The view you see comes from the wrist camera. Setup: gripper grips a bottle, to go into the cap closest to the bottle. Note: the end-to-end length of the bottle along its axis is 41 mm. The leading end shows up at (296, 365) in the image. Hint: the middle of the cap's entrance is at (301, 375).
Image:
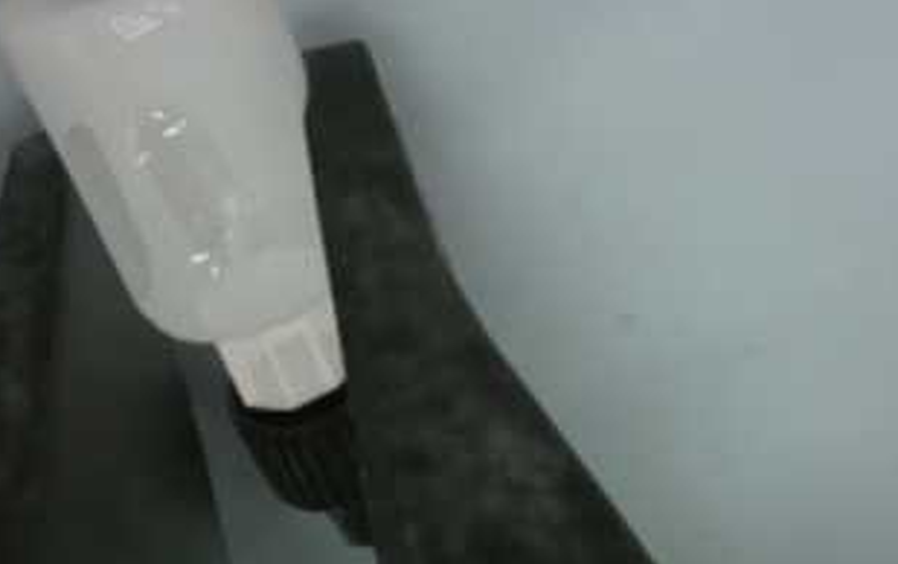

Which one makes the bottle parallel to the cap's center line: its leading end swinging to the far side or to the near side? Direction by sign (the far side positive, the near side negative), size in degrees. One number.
3.6

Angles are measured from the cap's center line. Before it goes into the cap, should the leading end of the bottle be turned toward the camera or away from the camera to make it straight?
away

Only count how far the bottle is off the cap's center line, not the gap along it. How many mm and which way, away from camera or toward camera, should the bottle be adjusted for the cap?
6.3 mm away from the camera.

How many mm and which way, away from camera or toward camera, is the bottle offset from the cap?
6.3 mm toward the camera.

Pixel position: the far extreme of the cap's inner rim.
(282, 335)

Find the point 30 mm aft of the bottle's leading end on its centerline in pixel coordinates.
(169, 83)

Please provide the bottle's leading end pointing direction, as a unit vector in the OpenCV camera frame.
[0.29, 0.75, 0.59]

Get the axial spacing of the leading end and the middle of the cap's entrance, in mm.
6.6 mm

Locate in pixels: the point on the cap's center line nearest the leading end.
(278, 326)

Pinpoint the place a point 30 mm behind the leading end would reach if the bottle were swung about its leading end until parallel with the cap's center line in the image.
(168, 95)

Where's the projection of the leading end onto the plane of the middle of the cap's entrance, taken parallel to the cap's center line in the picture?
(319, 413)
